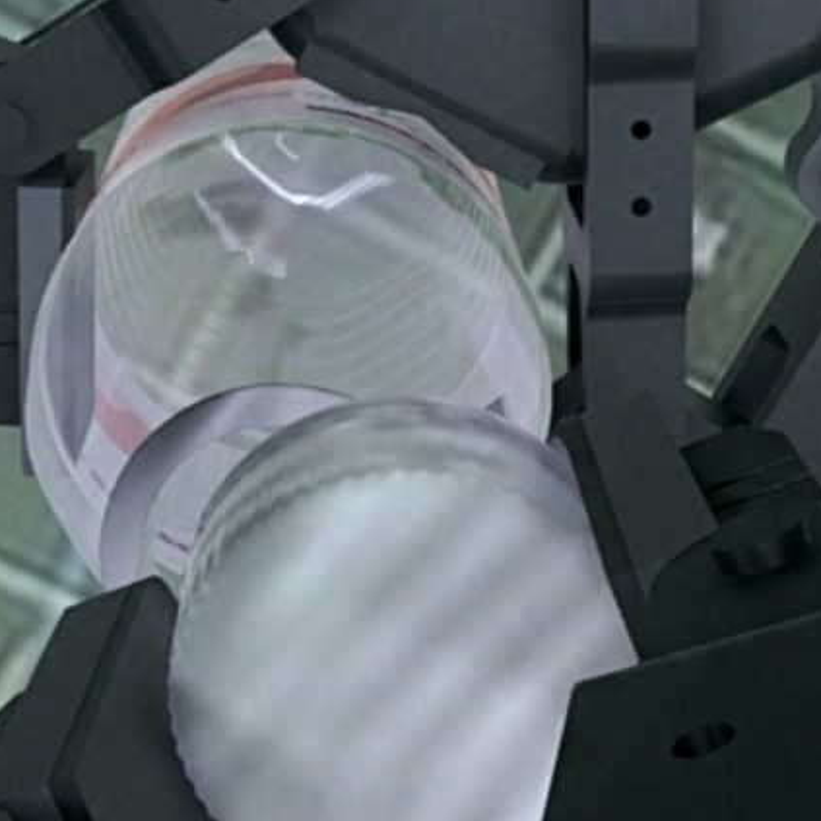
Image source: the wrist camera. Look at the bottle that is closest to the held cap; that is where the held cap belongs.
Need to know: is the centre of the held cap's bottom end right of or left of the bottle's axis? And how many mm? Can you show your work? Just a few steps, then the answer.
Leading end at (400, 601), bottle at (279, 558)
Gap along the axis ≈ 43.6 mm
Pushed straight on, it lands at (386, 406)
Its miss has a component of 106.6 px right
Scale that way ≈ 10.91 px/mm
Offset = 106.6 / 10.91 = 9.8 mm
Final answer: right, 9.8 mm
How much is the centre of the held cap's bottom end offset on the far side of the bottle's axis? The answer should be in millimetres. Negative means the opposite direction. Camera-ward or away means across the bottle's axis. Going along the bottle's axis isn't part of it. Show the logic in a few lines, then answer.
Leading end at (400, 601), bottle at (279, 558)
Gap along the axis ≈ 43.6 mm
Pushed straight on, it lands at (386, 406)
Its miss has a component of 151.9 px towards the camera
Scale that way ≈ 10.23 px/mm
Offset = 151.9 / 10.23 = 14.8 mm
Final answer: -14.8
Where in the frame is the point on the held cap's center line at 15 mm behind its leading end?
(407, 695)
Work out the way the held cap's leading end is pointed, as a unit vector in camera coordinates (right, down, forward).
[-0.03, -0.28, 0.96]
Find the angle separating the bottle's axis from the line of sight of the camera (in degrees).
23 degrees
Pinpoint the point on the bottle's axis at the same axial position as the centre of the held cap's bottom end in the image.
(265, 789)
